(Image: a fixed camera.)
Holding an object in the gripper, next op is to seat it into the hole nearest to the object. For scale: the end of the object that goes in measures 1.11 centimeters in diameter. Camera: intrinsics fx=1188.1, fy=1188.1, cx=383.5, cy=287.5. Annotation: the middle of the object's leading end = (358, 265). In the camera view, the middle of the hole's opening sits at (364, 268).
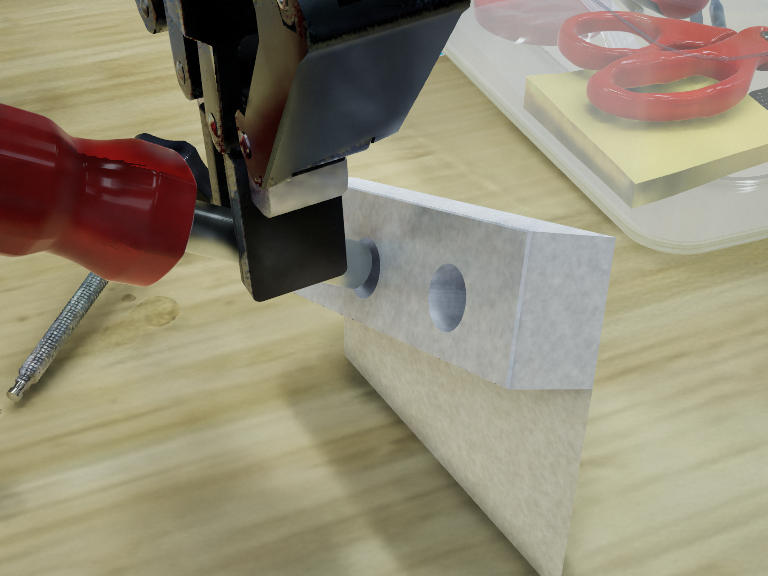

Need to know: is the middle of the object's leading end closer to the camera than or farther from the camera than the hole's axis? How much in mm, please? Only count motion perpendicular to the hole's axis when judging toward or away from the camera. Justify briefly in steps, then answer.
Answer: Leading end at (358, 265), hole at (364, 268)
Gap along the axis ≈ 2.1 mm
Pushed straight in, it lands at (366, 266)
Its miss has a component of 1.5 px closer to the camera
Scale that way ≈ 2.11 px/mm
Offset = 1.5 / 2.11 = 0.7 mm
Answer: 0.7 mm closer
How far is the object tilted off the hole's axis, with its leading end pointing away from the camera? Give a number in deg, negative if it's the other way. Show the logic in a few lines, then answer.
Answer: If it were straight, the object would be seen about 61° from end-on
It's seen about 54° from end-on
Its rear end leans 61 - 54 = 7° closer to the camera, so its leading end points farther from the camera
Answer: +7
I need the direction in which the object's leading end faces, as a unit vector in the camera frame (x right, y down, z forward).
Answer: [0.77, 0.18, 0.61]
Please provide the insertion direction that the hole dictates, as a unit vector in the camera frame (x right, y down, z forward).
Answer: [0.86, 0.04, 0.50]
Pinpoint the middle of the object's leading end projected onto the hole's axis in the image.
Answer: (356, 267)
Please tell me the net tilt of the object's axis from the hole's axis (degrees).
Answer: 11
